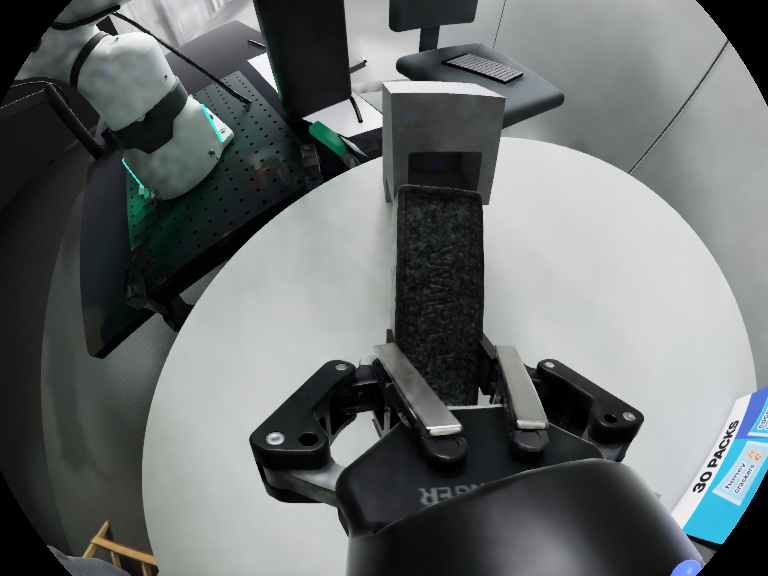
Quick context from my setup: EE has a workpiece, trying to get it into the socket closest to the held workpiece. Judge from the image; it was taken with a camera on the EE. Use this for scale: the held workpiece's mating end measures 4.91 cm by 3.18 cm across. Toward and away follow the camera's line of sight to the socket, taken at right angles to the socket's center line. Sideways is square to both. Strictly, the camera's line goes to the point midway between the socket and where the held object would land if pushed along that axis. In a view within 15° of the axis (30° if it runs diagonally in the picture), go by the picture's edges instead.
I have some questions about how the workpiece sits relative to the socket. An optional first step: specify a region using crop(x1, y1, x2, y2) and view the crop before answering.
crop(310, 80, 710, 480)
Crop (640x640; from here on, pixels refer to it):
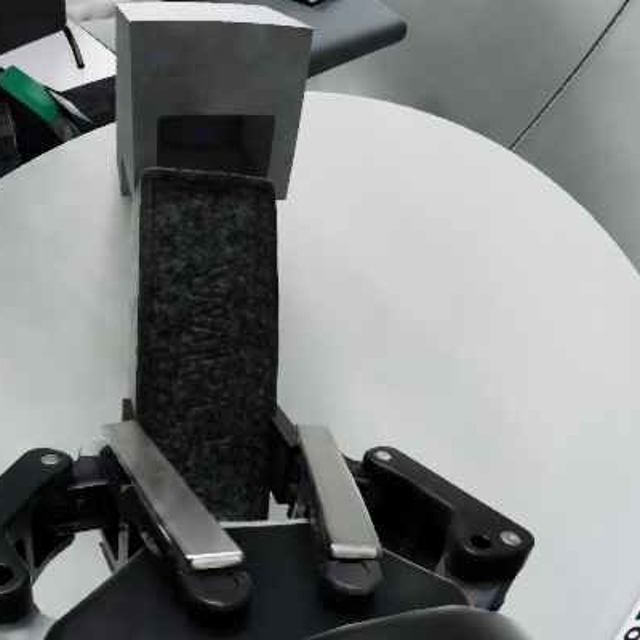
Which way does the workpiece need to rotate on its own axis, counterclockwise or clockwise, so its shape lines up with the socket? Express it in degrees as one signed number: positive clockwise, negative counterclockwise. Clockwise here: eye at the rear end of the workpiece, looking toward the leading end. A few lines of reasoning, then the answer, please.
Across its leading end, its midline runs from (139, 181) to (256, 190)
Matched to the socket, that would run from (139, 182) to (258, 189)
So it's rolled about 5° clockwise
Answer: -5
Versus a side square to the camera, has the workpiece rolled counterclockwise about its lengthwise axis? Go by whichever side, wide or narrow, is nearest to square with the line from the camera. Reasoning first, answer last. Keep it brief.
Across its leading end, its midline runs from (139, 181) to (256, 190)
Square to the camera, that would run from (140, 186) to (260, 185)
So it's rolled about 14° clockwise
Answer: No
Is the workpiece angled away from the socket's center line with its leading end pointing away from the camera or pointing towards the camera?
Towards
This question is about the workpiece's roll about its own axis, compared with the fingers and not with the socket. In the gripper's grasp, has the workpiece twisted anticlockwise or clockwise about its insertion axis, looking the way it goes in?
Clockwise
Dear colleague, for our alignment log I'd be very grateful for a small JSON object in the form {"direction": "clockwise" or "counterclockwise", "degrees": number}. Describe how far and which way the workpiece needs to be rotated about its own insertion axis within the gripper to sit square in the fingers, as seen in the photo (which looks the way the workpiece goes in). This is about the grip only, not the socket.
{"direction": "counterclockwise", "degrees": 3}
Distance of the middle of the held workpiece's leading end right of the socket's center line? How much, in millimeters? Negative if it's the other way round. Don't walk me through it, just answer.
-12.5
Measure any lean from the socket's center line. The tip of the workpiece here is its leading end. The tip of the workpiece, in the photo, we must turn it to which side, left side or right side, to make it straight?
left
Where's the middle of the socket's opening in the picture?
(216, 150)
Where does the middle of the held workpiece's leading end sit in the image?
(200, 185)
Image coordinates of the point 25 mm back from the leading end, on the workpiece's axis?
(200, 249)
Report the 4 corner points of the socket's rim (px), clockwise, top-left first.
(157, 116), (276, 115), (266, 182), (156, 186)
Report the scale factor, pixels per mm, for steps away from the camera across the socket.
2.0
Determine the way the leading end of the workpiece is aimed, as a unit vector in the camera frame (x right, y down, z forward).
[0.02, -1.00, 0.04]
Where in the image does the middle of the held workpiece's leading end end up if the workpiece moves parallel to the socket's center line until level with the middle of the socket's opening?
(185, 156)
